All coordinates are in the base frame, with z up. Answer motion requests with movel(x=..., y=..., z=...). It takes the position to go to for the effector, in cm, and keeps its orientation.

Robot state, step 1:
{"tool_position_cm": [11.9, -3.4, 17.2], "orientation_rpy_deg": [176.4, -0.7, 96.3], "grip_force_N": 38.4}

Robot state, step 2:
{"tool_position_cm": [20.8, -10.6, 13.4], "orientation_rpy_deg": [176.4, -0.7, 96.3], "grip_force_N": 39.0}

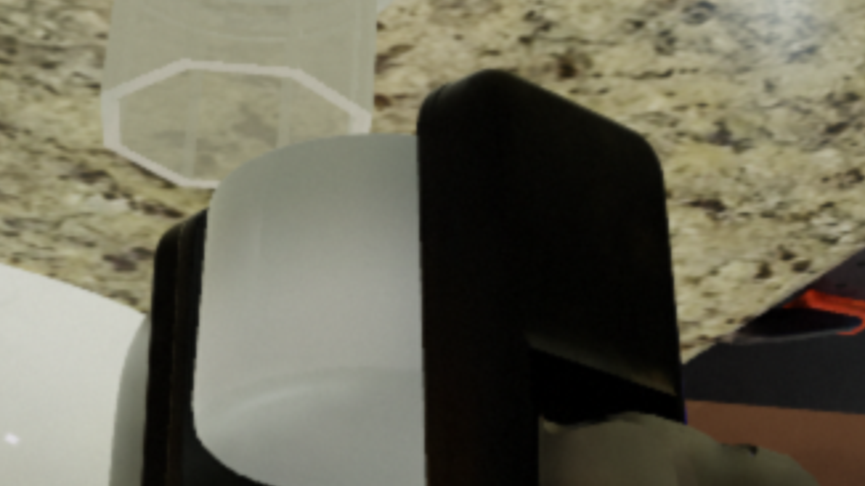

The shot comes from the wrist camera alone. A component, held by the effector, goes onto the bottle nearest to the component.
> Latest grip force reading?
39.0 N
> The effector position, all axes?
[20.8, -10.6, 13.4]
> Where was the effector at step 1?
[11.9, -3.4, 17.2]
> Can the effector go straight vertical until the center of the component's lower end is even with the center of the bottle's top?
movel(x=20.8, y=-10.6, z=12.5)
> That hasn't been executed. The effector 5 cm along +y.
movel(x=20.8, y=-5.6, z=13.4)
